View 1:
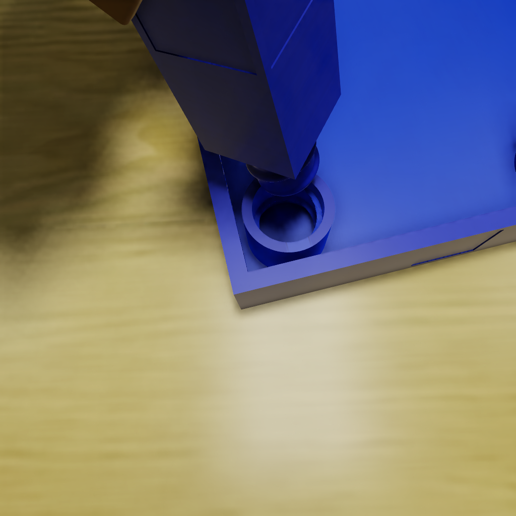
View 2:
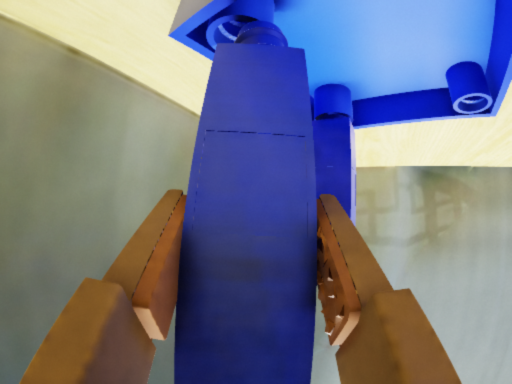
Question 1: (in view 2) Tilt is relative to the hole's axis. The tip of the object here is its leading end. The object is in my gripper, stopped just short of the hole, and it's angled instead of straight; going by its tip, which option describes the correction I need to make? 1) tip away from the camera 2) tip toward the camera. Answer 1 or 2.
2
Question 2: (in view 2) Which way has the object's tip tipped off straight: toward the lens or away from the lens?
Away from the lens, by 12°.
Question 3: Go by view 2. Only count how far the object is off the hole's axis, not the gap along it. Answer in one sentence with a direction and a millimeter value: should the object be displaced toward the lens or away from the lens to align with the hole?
It should be displaced 6 mm away from the lens.
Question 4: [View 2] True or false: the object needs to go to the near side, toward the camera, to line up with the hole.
False
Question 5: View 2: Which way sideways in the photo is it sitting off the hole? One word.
right
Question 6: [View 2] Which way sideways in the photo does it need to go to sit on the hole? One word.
left
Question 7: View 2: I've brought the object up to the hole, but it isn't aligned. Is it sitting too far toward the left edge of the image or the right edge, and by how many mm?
The right edge, 10 mm
